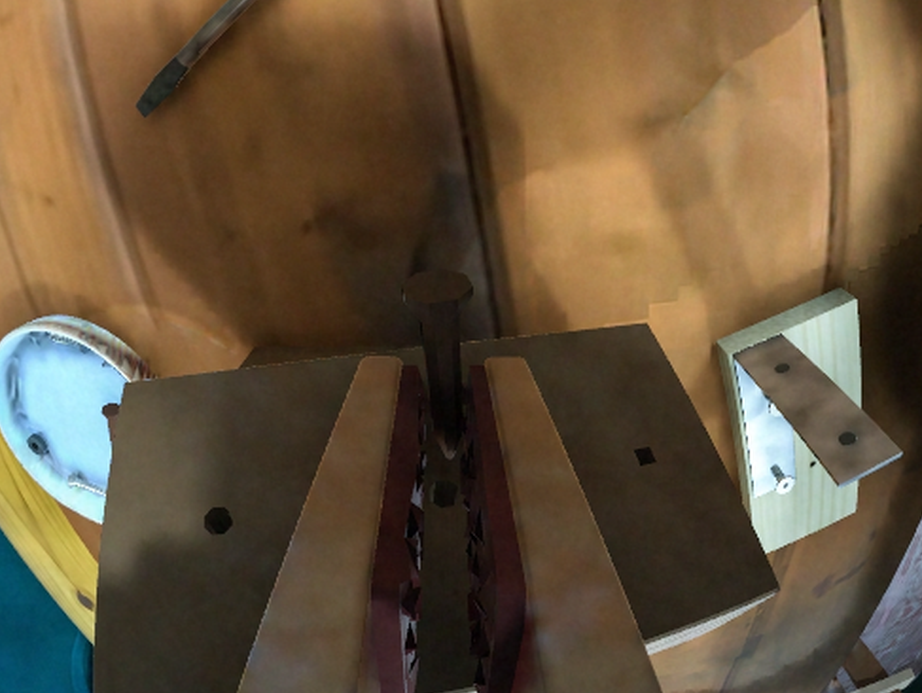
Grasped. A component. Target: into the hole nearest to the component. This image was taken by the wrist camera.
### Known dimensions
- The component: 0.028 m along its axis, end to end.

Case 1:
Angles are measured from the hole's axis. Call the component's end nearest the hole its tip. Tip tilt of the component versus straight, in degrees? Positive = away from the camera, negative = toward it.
-13°

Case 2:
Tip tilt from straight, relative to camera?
13° toward the camera.

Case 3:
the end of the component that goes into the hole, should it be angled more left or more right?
left

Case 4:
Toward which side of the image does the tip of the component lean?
Right

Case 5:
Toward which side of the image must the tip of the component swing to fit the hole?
Left
